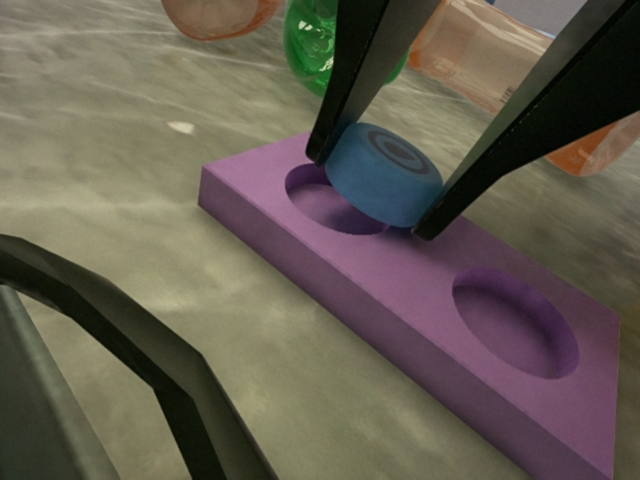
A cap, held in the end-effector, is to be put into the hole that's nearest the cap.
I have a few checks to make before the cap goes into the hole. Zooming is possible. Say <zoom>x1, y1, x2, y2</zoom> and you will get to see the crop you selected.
<zoom>210, 60, 480, 330</zoom>
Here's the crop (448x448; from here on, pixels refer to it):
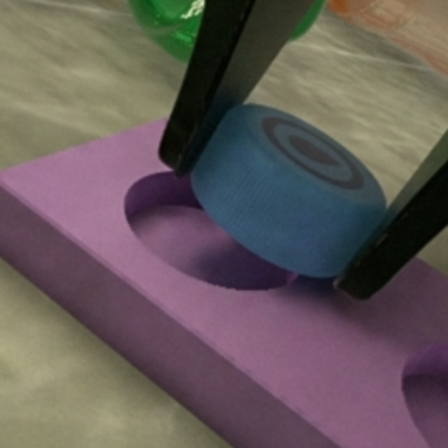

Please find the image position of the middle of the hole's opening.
(216, 225)

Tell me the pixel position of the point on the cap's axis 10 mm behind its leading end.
(300, 171)

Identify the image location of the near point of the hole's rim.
(190, 276)

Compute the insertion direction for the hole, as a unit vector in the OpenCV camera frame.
[-0.29, 0.72, 0.63]

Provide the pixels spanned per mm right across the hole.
5.4

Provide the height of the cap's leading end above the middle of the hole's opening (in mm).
4 mm

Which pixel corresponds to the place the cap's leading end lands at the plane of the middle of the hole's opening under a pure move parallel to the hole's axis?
(262, 232)

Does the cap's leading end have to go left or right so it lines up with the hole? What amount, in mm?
Left, 8 mm

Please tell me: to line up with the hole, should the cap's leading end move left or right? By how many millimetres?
Left, 8 mm

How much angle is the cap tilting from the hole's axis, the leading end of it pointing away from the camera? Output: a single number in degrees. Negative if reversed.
-5

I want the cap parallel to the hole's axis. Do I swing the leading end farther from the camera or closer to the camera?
Farther

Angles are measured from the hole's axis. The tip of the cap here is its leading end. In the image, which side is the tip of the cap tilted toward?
Left

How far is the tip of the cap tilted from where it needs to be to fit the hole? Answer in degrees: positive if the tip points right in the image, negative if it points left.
-8°

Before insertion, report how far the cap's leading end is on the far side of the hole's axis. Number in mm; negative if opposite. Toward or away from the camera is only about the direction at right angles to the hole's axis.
4
